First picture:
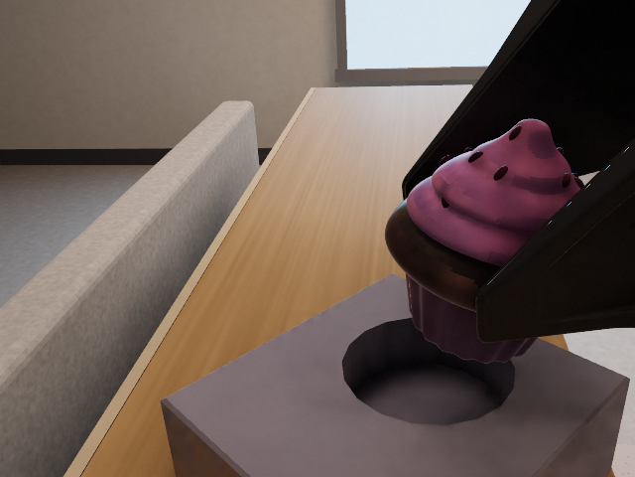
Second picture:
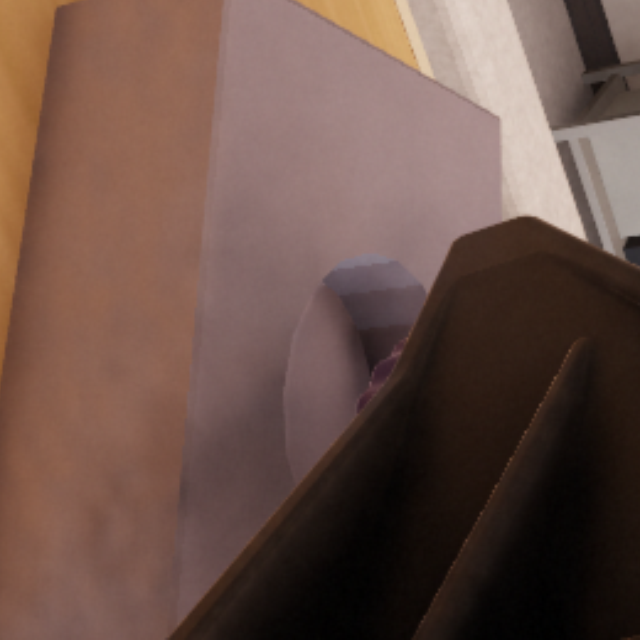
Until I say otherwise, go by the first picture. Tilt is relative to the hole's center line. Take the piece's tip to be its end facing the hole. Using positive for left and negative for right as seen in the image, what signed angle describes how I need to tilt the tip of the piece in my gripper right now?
-10°
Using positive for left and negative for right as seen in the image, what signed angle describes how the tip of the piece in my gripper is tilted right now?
10°
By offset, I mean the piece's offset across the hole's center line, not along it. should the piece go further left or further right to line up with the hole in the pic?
further left
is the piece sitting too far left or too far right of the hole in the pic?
too far right
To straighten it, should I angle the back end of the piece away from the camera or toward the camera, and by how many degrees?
Away from the camera, 2 degrees
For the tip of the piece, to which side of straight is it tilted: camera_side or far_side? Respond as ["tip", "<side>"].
["tip", "far_side"]
